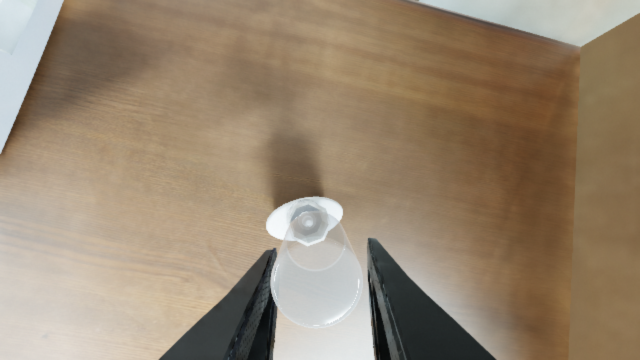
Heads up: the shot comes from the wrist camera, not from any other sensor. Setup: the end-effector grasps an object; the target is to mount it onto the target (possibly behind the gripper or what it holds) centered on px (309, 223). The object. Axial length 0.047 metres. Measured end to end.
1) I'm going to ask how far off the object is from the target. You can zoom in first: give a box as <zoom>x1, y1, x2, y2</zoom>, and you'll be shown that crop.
<zoom>220, 170, 370, 320</zoom>
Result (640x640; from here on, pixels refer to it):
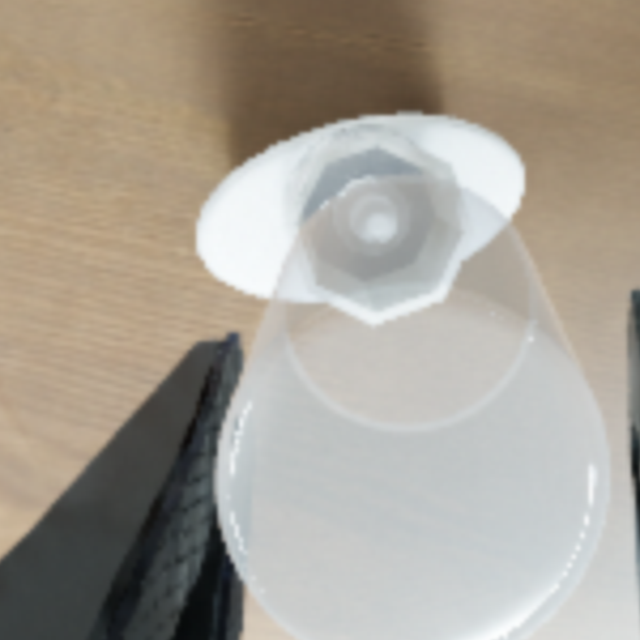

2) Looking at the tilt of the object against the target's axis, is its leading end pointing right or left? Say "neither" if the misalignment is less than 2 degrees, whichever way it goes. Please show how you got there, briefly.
Leading end at (407,303)
30 mm back along its center line: (410,400)
If it were straight, that would be at (436,353)
The difference has a component of 25.6 px left
At about 10.95 px/mm, that's 25.6 / 10.95 = 2.3 mm
Its tail end leans asin(2.3 / 30) = 4° that way, so its leading end points right
Answer: right

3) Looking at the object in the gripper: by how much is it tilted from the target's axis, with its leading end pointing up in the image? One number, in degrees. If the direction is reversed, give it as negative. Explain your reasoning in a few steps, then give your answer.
Leading end at (407,303)
30 mm back along its center line: (410,400)
If it were straight, that would be at (436,353)
The difference has a component of 47.4 px down in the image
At about 11.35 px/mm, that's 47.4 / 11.35 = 4.2 mm
Its tail end leans asin(4.2 / 30) = 8° that way, so its leading end points up in the image
Answer: 8

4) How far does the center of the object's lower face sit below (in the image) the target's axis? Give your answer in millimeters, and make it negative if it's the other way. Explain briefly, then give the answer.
Leading end at (407,303), target at (380,227)
Gap along the axis ≈ 15.6 mm
Pushed straight on, it lands at (397,286)
Its miss has a component of 59.3 px down in the image
Scale that way ≈ 7.43 px/mm
Offset = 59.3 / 7.43 = 8.0 mm
Answer: 8.0

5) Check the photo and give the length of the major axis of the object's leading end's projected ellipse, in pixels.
262 px

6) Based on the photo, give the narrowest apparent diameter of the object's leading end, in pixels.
257 px

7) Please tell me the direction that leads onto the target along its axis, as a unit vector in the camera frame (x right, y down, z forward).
[-0.11, 0.11, 0.99]

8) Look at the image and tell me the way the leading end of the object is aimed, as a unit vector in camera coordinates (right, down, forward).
[-0.03, -0.03, 1.00]

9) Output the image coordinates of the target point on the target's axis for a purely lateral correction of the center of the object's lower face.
(388,236)
